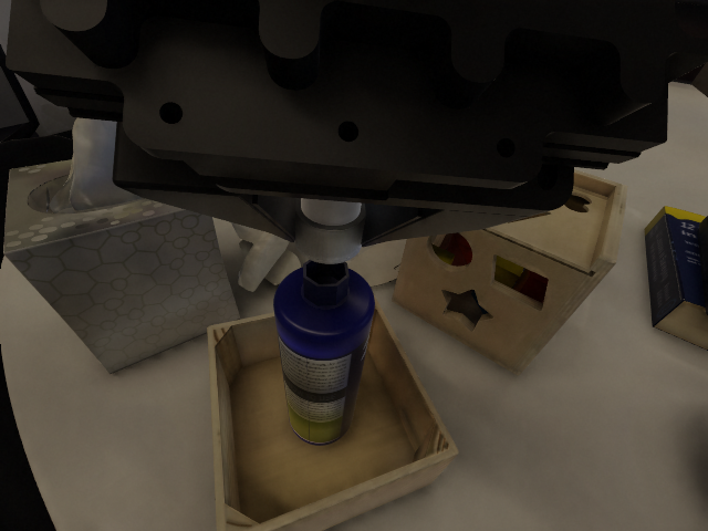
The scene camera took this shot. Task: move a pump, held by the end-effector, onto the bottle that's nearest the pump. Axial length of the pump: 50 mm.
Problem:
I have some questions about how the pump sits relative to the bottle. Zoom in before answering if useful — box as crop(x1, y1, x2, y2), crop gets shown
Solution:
crop(260, 200, 400, 340)
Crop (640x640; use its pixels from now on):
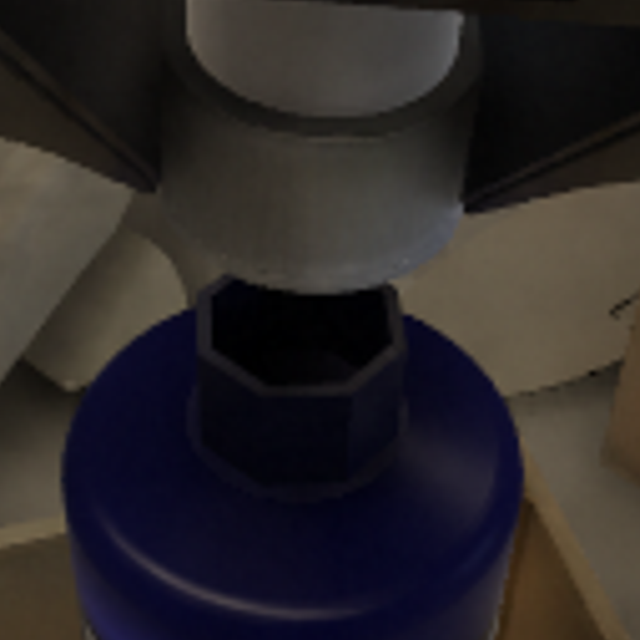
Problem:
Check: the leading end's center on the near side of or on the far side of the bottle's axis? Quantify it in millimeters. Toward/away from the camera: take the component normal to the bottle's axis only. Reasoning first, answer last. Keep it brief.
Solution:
Leading end at (312, 180), bottle at (300, 319)
Gap along the axis ≈ 20.0 mm
Pushed straight on, it lands at (305, 340)
Its miss has a component of 20.3 px to the near side
Scale that way ≈ 7.01 px/mm
Offset = 20.3 / 7.01 = 2.9 mm
Final answer: Near side, 2.9 mm
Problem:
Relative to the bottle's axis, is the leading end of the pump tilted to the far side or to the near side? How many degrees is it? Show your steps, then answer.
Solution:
Leading end at (312, 180)
10 mm back along its center line: (318, 93)
If it were straight, that would be at (316, 87)
The difference has a component of 5.7 px to the near side
At about 6.81 px/mm, that's 5.7 / 6.81 = 0.8 mm
Its upper end leans asin(0.8 / 10) = 5° that way, so its leading end points to the far side
Final answer: Far side, 5 deg
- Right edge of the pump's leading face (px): (465, 189)
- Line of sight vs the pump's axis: 47 deg
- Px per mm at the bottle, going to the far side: 6.9
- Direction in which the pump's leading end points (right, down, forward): [-0.11, 0.67, 0.73]
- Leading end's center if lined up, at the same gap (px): (306, 160)
